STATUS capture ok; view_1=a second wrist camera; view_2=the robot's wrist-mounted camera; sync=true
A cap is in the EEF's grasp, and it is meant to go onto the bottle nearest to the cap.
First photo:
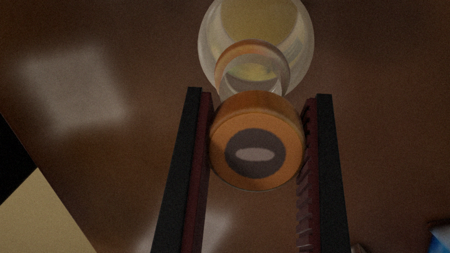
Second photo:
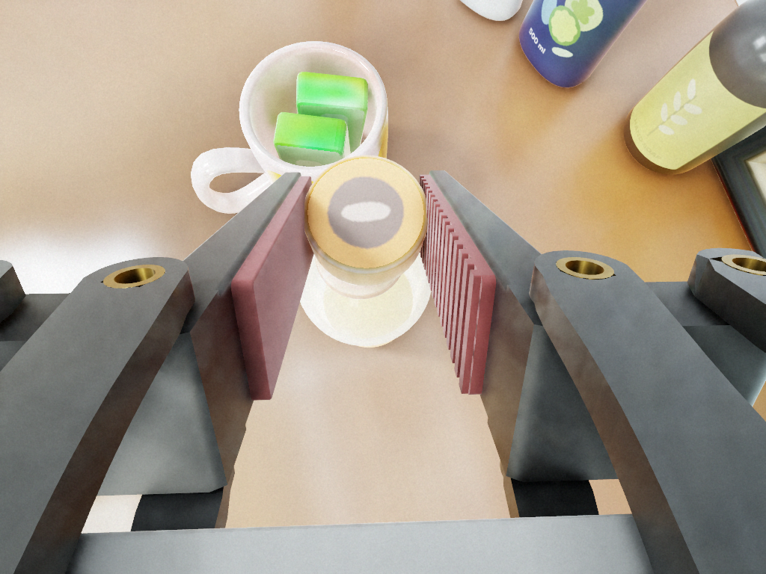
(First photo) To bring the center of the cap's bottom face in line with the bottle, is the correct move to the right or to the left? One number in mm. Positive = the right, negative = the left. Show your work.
Leading end at [255, 132], bottle at [251, 81]
Gap along the axis ≈ 36.6 mm
Pushed straight on, it lands at [258, 88]
Its miss has a component of 7.5 px to the right
Scale that way ≈ 2.24 px/mm
Offset = 7.5 / 2.24 = 3.3 mm
=> -3.3
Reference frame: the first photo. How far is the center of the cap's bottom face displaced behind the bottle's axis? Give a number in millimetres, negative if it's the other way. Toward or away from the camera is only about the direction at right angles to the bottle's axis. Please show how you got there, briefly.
The first photo: leading end at [255, 132], bottle at [251, 81]
The second photo: leading end at [366, 229], bottle at [360, 250]
Let g be the gap along the axis, d the offset away from the first photo's camera, and s the offset to the right in the first photo
s ≈ 3.3 mm
In the first photo it looks 17.4 mm out along the axis: 0.4 g + 0.92 d - 0.03 s = 17.4
In the second photo it looks 5.4 mm out along the axis: 0.24 g - 0.96 d - 0.16 s = 5.4
Solving: g = 36.8 mm, d = 3.0 mm
=> +3.0
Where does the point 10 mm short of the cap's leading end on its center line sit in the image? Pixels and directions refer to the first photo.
[255, 148]
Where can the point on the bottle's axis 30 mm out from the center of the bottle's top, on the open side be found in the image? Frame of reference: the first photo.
[247, 115]
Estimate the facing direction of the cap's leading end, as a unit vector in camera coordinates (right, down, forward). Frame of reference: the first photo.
[0.10, -0.49, 0.87]
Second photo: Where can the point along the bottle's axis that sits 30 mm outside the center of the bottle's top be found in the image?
[356, 226]
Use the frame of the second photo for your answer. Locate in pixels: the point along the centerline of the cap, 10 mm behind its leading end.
[366, 217]
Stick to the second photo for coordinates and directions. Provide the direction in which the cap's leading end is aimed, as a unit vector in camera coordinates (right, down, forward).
[-0.03, 0.20, 0.98]
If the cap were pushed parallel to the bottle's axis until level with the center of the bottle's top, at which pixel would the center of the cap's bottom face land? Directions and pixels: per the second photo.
[369, 258]
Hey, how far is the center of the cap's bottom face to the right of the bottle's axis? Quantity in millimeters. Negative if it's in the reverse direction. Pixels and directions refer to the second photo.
+3.4
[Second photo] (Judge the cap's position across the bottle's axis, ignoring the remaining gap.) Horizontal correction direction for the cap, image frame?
left
